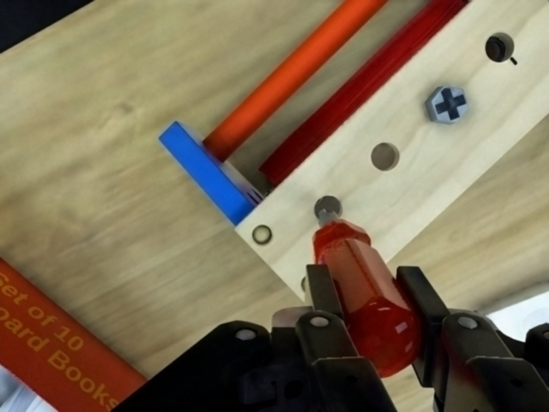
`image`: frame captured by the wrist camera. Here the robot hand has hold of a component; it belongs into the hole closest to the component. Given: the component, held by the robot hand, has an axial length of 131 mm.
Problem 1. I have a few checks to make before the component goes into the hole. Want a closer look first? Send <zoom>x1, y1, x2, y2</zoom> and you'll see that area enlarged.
<zoom>290, 180, 390, 280</zoom>
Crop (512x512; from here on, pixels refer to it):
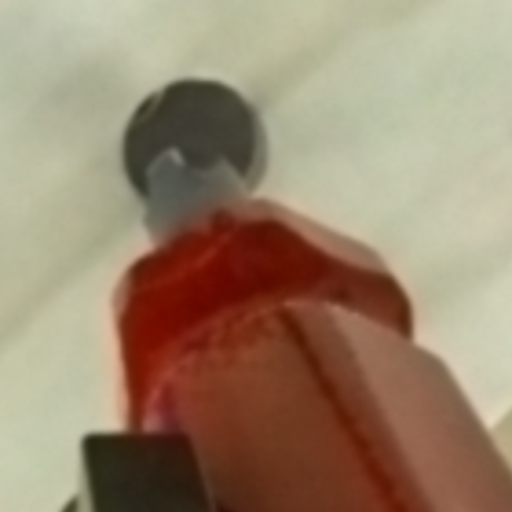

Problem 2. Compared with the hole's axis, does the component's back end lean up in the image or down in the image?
down

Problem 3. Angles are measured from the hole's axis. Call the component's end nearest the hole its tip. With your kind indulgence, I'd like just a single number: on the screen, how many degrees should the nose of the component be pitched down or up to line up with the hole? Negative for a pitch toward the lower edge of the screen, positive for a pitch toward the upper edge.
-8.9°

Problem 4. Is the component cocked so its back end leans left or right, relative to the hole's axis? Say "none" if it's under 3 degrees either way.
none

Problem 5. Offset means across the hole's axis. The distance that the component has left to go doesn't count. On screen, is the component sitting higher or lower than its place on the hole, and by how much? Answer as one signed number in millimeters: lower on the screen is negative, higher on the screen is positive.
-1.3 mm

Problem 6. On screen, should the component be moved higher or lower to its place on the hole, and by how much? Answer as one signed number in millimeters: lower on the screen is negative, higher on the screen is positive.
+1.3 mm

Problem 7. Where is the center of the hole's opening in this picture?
(195, 151)

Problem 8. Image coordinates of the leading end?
(177, 167)

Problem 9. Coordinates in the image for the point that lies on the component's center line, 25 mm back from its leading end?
(209, 241)

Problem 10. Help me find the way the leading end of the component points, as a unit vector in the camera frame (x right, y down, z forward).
[-0.02, -0.26, 0.96]

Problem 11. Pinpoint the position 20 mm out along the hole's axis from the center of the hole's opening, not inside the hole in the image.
(218, 175)

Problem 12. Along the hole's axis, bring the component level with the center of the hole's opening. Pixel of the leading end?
(174, 163)

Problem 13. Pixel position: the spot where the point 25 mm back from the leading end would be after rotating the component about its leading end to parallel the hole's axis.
(204, 200)
